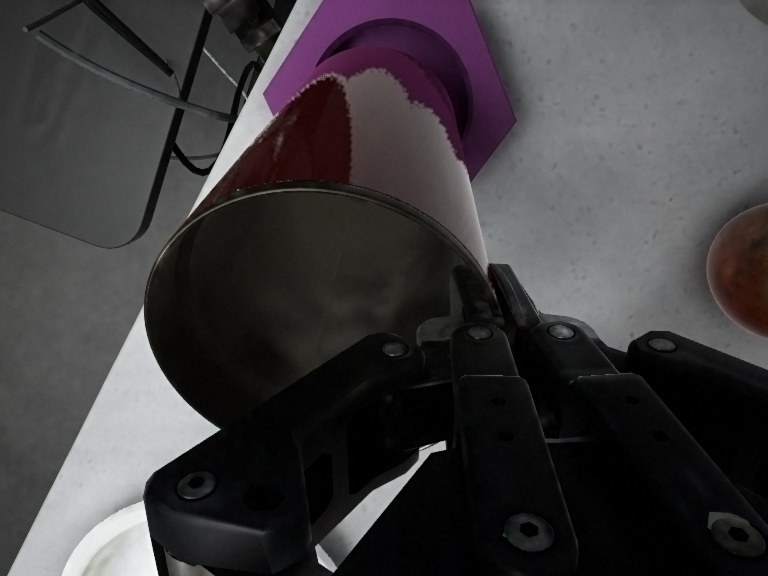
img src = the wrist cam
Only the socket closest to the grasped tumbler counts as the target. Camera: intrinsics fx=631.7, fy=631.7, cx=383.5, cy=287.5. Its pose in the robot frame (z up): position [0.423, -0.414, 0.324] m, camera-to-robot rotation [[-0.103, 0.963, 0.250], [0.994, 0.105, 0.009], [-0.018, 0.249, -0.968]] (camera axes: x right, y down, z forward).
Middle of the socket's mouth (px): (390, 107)
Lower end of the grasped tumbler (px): (374, 129)
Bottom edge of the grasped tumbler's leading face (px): (377, 201)
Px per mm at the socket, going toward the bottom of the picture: 2.3
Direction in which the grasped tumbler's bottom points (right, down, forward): [0.08, -0.58, 0.81]
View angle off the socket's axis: 2 degrees
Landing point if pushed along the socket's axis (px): (375, 128)
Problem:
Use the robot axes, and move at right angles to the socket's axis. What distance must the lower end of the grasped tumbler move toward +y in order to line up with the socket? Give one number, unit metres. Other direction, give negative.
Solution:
0.0057
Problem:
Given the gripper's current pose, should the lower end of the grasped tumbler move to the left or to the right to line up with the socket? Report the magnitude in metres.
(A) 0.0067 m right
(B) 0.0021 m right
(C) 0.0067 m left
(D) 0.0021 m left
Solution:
A
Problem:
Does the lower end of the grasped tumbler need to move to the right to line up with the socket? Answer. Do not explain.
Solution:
Yes
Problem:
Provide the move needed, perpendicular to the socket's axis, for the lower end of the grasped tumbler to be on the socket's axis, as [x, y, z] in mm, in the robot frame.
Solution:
[-9.8, 5.7, 0.0]
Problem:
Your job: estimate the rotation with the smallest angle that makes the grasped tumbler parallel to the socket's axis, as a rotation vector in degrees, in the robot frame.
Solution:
[-1, -22, 0]
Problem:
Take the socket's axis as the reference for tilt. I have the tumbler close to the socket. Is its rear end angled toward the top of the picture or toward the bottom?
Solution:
Bottom
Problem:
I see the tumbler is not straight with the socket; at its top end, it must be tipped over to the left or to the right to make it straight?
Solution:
It must be tipped to the right.
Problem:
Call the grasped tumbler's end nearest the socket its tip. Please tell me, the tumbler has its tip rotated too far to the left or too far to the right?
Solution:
Too far to the right.
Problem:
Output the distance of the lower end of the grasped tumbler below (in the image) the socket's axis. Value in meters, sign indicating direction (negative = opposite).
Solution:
0.0092
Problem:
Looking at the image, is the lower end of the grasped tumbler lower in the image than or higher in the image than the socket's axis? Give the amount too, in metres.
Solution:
0.0092 m lower
